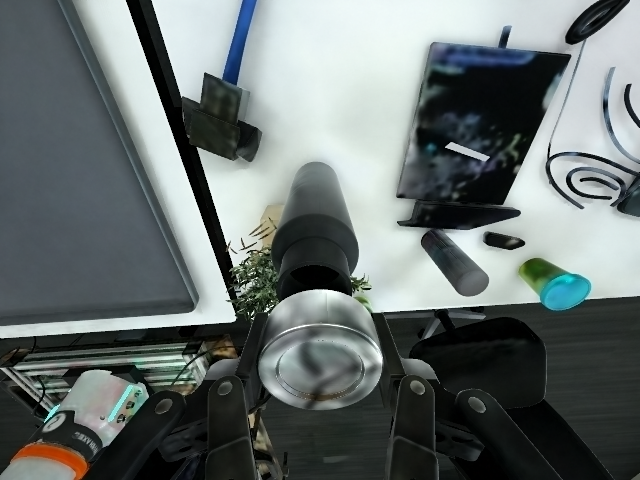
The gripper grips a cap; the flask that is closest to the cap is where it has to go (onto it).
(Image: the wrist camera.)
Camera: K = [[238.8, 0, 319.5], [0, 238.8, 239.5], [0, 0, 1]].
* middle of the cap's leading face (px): (319, 333)
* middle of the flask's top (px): (314, 293)
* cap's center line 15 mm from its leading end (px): (320, 357)
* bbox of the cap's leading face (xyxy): [265, 288, 374, 369]
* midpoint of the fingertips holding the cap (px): (320, 320)
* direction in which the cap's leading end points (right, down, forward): [-0.01, -0.42, 0.91]
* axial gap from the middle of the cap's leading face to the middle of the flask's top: 31.2 mm
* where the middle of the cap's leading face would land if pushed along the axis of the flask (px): (319, 293)

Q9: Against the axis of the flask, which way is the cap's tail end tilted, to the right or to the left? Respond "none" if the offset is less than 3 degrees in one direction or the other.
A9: none

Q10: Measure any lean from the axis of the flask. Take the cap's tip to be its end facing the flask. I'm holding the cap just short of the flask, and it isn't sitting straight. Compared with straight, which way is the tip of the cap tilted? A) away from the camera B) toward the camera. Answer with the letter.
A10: A

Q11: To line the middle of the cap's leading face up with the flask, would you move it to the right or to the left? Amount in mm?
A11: 3.3 mm left

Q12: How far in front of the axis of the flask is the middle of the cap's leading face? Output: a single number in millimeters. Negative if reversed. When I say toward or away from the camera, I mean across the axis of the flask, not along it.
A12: -0.1
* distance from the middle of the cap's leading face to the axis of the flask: 3.3 mm
